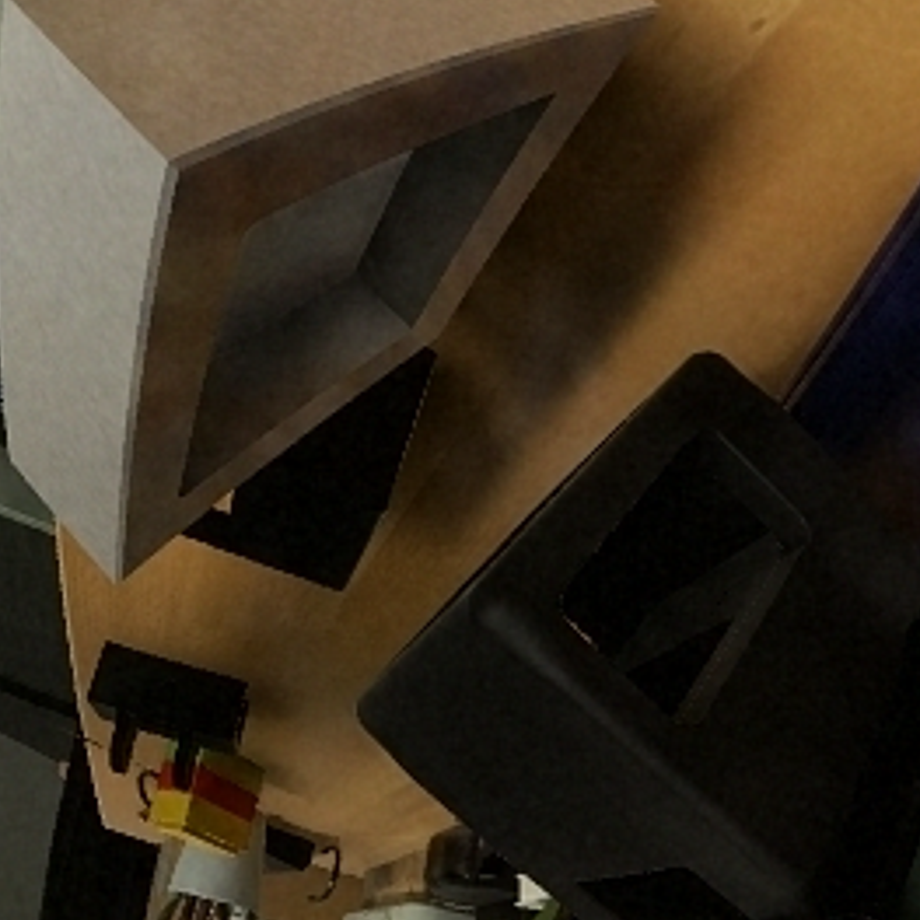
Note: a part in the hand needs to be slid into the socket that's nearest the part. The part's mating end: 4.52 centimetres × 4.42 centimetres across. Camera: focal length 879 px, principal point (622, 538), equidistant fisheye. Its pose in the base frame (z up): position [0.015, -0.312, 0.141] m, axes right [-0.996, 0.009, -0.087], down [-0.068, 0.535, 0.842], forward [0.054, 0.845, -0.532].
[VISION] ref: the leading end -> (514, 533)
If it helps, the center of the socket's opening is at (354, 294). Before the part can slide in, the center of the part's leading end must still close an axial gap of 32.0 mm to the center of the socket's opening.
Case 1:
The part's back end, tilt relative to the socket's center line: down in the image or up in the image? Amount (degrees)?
0.0°
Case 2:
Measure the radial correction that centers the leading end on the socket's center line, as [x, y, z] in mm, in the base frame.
[-4.7, -4.6, -3.0]
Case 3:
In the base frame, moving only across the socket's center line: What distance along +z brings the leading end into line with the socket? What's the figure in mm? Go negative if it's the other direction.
-3
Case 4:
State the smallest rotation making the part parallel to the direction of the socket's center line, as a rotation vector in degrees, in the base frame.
[0, 0, 0]
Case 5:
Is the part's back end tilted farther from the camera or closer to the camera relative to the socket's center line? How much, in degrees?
0.7° farther
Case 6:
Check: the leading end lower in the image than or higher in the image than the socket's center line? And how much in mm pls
7 mm lower
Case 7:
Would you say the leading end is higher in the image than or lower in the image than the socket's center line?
Lower
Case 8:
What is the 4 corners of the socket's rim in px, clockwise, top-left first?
(245, 227), (557, 91), (412, 330), (177, 502)
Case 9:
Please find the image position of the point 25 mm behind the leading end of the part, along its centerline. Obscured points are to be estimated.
(670, 682)
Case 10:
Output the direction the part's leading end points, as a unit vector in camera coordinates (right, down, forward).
[-0.71, -0.69, -0.11]
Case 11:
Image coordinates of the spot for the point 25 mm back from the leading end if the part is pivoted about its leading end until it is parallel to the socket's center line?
(670, 683)
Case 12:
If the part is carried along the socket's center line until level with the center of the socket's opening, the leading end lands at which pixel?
(318, 341)
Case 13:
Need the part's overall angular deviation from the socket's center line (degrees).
0.7
